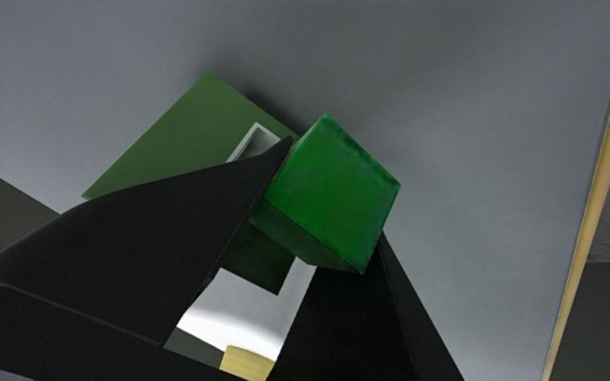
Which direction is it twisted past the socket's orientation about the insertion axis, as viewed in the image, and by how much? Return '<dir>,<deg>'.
clockwise,6
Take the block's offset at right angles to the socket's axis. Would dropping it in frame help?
No
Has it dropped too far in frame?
Yes
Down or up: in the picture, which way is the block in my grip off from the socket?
down
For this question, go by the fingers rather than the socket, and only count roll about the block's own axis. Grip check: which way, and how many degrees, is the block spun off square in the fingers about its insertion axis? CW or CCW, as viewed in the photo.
CW 6°
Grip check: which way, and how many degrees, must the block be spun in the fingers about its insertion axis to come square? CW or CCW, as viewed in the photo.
CCW 6°
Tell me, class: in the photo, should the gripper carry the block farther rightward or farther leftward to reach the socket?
It should carry it farther leftward.
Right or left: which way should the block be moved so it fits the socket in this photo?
left
